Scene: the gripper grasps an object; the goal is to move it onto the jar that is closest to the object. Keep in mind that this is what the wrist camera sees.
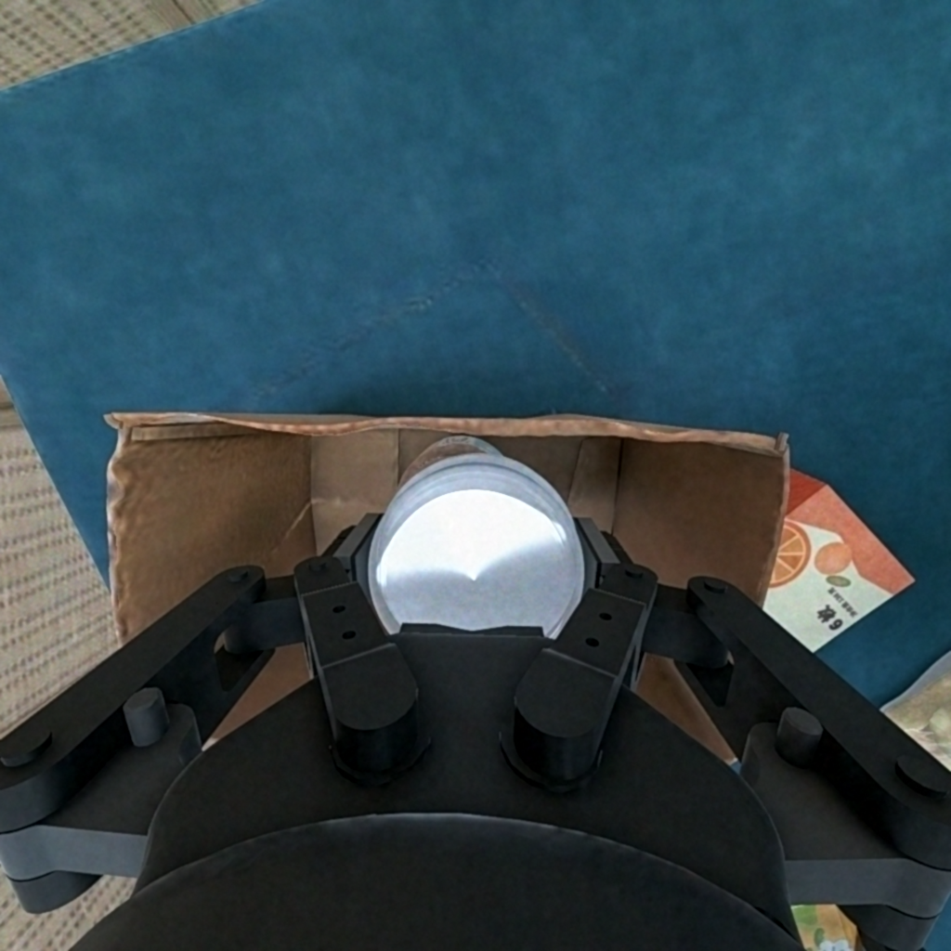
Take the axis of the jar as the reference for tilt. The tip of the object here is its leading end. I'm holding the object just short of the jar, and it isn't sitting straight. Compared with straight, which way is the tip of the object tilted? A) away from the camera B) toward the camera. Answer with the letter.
A
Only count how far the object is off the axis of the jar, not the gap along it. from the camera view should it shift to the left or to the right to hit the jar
to the left
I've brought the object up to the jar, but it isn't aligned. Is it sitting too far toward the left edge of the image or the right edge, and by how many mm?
The right edge, 12.9 mm
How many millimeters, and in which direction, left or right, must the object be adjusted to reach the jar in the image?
12.9 mm, left
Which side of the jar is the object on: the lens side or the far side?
the lens side
